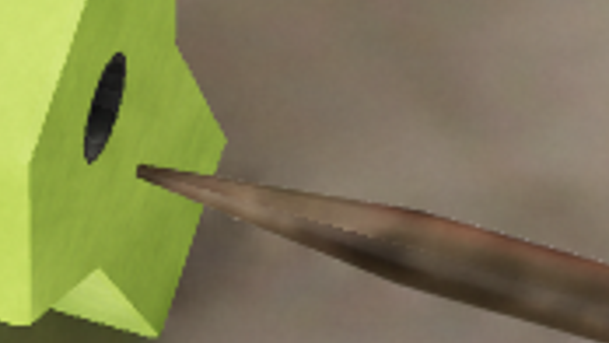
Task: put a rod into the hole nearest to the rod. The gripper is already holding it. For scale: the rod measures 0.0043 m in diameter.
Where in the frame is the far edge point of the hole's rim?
x=117, y=111
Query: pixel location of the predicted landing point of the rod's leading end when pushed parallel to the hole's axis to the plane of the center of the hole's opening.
x=90, y=156
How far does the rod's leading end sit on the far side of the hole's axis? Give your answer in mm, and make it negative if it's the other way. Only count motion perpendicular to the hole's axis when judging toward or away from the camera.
0.0
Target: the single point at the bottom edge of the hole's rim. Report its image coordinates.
x=90, y=156
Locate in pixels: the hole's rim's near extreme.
x=92, y=103
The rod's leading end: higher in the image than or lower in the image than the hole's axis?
lower
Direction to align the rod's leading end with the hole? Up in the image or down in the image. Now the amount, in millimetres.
up, 2.9 mm
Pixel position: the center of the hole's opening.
x=105, y=107
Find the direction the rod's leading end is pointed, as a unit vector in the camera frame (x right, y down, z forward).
[-0.95, -0.26, 0.17]
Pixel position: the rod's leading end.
x=137, y=170
